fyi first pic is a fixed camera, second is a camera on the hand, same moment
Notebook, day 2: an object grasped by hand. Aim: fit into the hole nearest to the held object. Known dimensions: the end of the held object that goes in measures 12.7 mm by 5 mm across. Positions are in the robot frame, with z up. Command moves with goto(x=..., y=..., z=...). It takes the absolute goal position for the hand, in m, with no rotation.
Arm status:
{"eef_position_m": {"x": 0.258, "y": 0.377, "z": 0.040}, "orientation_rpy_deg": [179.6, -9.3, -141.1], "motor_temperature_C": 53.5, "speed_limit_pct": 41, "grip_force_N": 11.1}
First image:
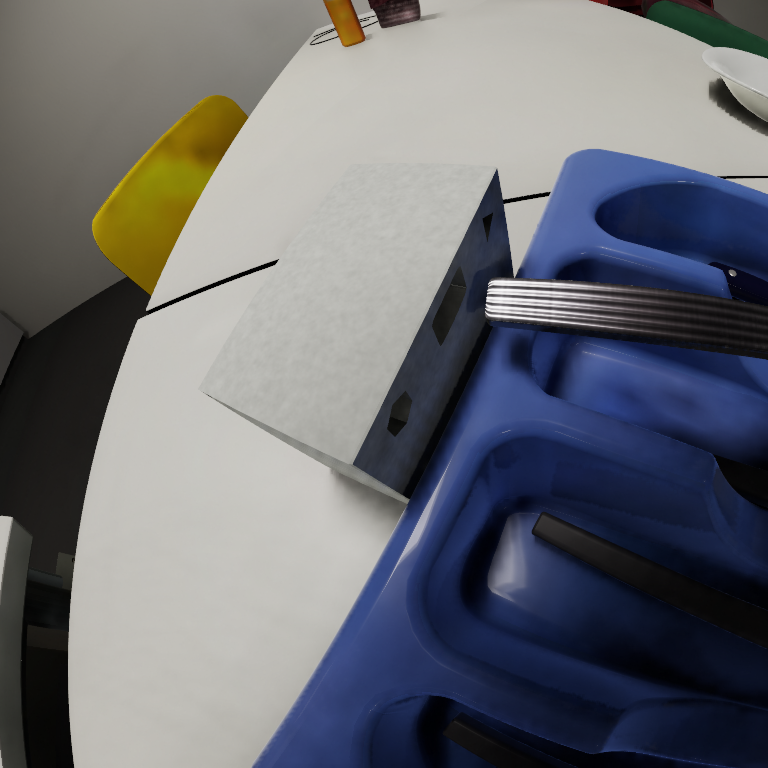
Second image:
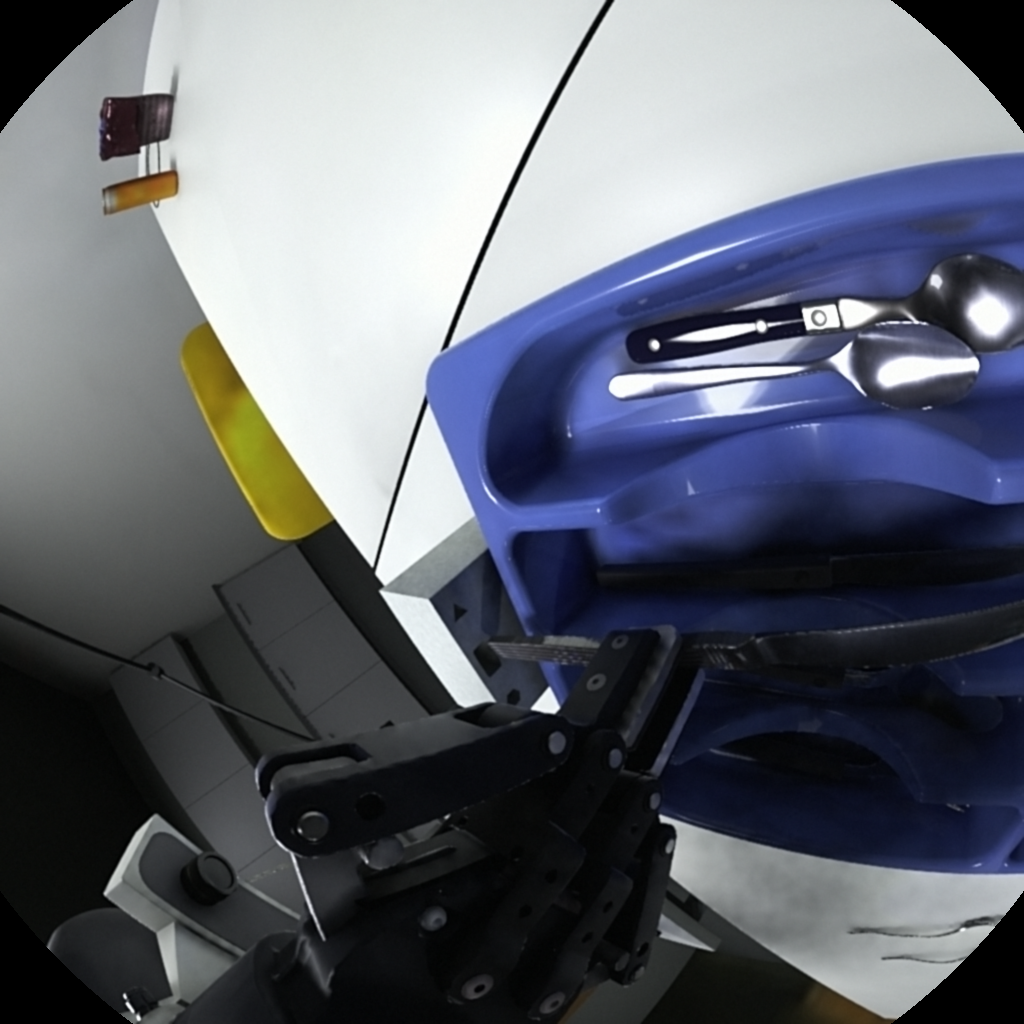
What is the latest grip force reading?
11.1 N
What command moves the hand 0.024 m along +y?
goto(x=0.258, y=0.401, z=0.040)
